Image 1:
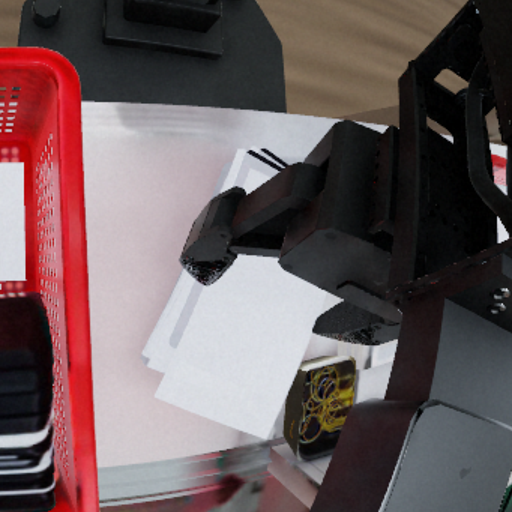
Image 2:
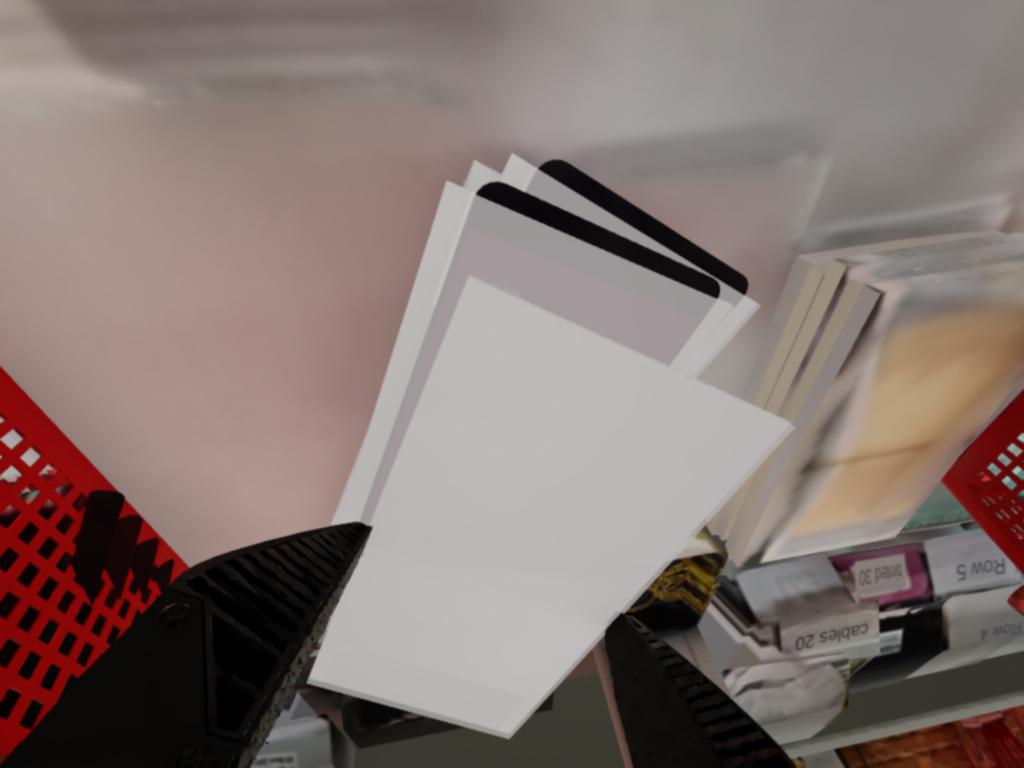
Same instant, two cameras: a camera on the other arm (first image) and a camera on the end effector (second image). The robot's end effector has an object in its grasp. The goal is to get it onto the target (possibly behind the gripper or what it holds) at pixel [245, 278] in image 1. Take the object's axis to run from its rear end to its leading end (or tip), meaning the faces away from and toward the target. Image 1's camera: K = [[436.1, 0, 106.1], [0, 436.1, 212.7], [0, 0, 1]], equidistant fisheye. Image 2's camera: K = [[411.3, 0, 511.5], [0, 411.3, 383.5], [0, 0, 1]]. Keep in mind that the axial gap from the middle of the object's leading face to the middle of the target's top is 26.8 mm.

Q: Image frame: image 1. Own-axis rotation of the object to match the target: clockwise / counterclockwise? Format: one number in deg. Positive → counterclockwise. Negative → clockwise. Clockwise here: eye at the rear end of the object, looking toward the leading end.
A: 1
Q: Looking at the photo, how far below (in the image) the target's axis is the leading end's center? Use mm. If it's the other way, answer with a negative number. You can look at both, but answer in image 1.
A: 15.4
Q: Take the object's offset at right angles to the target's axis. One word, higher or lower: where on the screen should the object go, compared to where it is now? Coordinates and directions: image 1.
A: higher
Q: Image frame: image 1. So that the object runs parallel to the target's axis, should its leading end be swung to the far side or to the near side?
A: Near side
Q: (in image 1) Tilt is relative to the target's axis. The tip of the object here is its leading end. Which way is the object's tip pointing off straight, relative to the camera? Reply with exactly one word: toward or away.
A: away
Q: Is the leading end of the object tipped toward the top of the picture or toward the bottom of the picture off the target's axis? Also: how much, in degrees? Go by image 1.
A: 6° down
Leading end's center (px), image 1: x=262, y=304
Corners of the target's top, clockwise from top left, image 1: x=238, y=147, x=324, y=198, x=245, y=400, x=147, y=367
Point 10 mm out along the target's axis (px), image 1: x=252, y=279
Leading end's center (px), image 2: x=495, y=578
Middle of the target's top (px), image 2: x=486, y=482
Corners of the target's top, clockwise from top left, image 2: x=445, y=180, x=738, y=307, x=504, y=613, x=312, y=604
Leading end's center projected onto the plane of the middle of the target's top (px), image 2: x=487, y=510
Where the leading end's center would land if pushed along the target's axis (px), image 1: x=244, y=299
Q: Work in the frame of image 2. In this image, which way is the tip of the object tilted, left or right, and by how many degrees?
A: Right, 11 degrees
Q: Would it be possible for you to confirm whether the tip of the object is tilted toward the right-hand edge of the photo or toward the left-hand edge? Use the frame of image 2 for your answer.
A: It is tilted toward the right-hand edge.
